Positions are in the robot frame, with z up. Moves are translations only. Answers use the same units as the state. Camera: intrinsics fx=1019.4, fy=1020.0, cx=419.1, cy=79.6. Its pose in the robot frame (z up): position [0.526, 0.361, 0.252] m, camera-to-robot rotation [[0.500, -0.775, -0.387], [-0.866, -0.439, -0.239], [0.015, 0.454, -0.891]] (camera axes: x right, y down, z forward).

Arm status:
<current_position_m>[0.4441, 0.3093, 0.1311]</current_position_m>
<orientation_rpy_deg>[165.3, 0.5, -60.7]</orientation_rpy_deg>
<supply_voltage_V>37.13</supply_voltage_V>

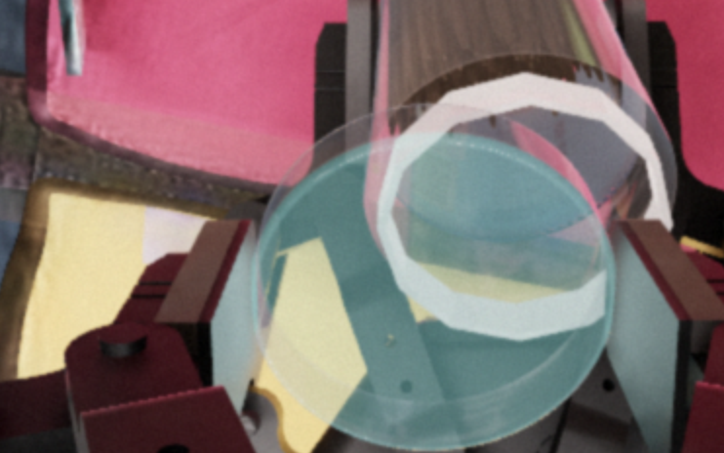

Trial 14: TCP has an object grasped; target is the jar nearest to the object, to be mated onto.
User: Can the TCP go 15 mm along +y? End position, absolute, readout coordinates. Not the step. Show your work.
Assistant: Now at [0.4441, 0.3093, 0.1311]
Move by [0.0000, 0.0150, 0.0000]
x: 0.4441 + 0.0000 = 0.4441
y: 0.3093 + 0.0150 = 0.3243
z: 0.1311 + 0.0000 = 0.1311
Answer: [0.4441, 0.3243, 0.1311]
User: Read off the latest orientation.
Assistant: [165.3, 0.5, -60.7]
